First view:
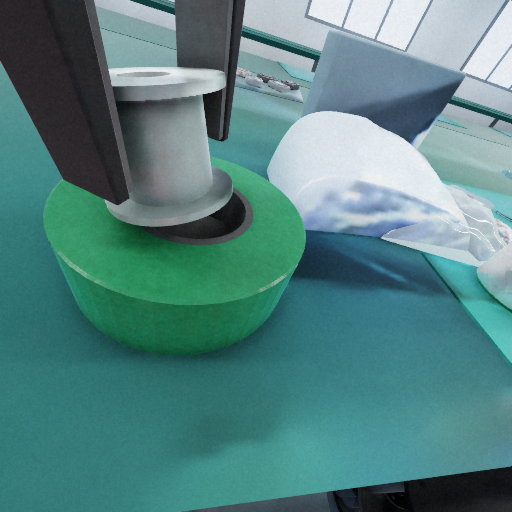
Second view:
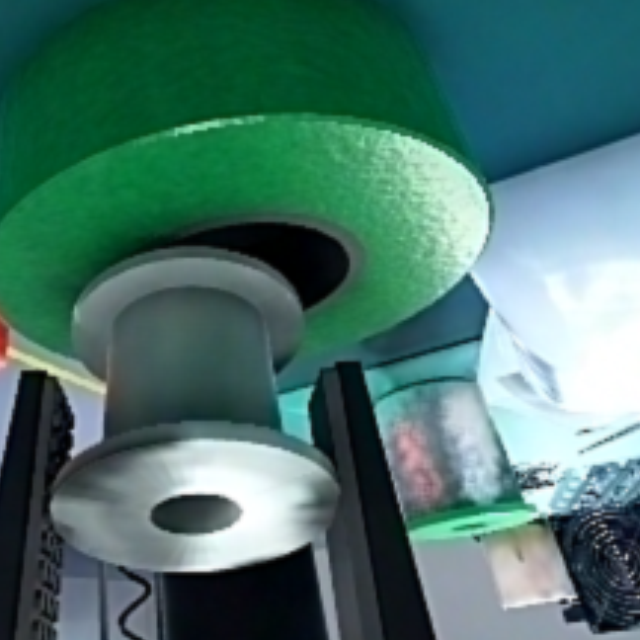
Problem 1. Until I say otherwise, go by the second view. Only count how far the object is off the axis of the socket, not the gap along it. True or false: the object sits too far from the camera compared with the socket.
False
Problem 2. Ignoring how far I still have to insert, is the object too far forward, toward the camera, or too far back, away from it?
It's too far forward.
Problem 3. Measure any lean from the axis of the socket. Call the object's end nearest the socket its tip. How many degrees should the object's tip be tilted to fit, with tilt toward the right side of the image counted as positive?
-2°
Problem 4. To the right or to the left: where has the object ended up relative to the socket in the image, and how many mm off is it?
To the left, 13 mm
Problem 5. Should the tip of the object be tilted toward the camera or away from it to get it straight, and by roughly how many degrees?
Toward the camera, 14°
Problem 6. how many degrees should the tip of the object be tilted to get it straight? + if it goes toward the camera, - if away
+14°
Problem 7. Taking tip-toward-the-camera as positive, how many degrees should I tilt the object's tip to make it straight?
14 degrees
